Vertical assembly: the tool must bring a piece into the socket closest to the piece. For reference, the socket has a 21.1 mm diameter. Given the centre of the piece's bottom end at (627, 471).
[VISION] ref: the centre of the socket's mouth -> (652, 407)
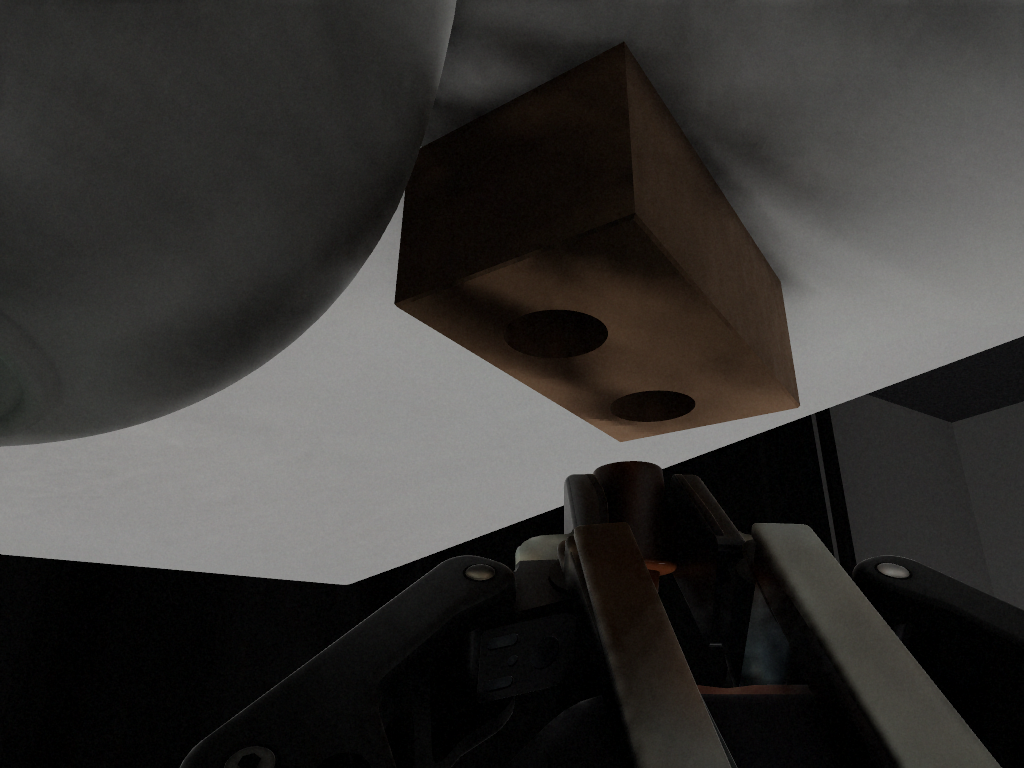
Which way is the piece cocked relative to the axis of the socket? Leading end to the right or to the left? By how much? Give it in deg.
Left, 1.4°
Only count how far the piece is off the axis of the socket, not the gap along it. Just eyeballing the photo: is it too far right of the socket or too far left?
It's too far left.
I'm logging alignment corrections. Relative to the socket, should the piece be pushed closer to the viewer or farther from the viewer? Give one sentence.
It should be pushed closer to the viewer.
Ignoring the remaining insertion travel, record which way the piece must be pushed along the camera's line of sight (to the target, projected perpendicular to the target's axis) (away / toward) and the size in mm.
Toward, 2.1 mm
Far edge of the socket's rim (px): (652, 421)
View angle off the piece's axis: 73.2°
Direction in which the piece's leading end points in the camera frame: [-0.01, -0.91, 0.41]
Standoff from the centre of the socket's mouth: 15.8 mm
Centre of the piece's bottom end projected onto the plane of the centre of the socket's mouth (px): (624, 411)
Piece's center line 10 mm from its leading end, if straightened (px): (629, 511)
